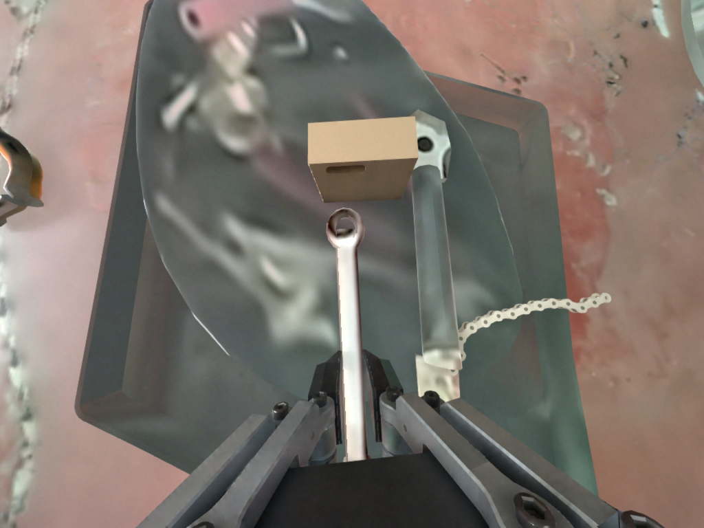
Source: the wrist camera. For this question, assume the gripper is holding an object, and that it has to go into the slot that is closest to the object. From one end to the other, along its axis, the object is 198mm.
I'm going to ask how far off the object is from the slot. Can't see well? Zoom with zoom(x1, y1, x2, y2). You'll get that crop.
zoom(220, 120, 460, 360)
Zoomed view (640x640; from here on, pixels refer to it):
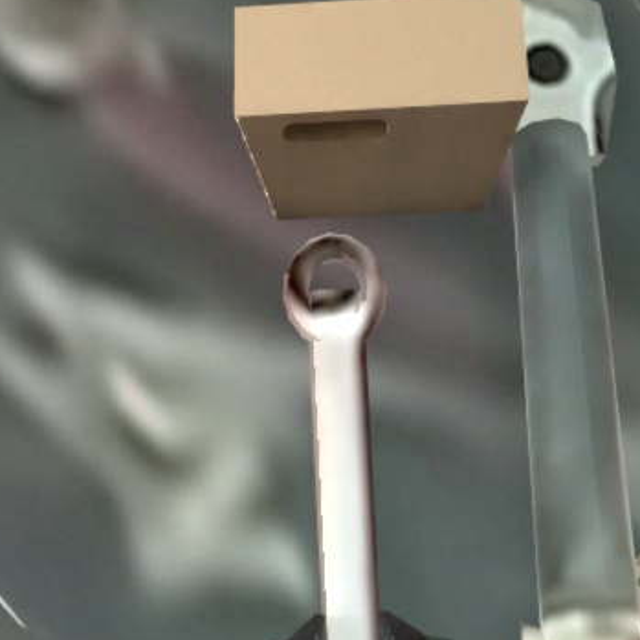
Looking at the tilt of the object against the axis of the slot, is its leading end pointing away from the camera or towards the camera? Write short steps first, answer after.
If it were straight, the object would be seen about 65° from end-on
It's seen about 74° from end-on
Its rear end leans 74 - 65 = 9° away from the camera, so its leading end points towards the camera
So: Towards
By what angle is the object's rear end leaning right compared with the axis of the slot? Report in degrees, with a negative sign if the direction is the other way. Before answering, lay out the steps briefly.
Leading end at (330, 233)
50 mm back along its center line: (340, 429)
If it were straight, that would be at (335, 429)
The difference has a component of 4.2 px right
At about 4.06 px/mm, that's 4.2 / 4.06 = 1.0 mm
Its rear end leans asin(1.0 / 50) = 1° that way, so its leading end points left
So: 1
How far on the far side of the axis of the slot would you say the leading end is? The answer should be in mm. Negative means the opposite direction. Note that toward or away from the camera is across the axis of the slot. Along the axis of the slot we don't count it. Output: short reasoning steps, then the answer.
Leading end at (330, 233), slot at (335, 131)
Gap along the axis ≈ 25.9 mm
Pushed straight in, it lands at (328, 139)
Its miss has a component of 8.6 px away from the camera
Scale that way ≈ 2.35 px/mm
Offset = 8.6 / 2.35 = 3.7 mm
So: 3.7
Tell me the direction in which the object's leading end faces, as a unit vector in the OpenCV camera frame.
[-0.05, -1.00, 0.01]
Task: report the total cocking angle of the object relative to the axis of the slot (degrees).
9 deg
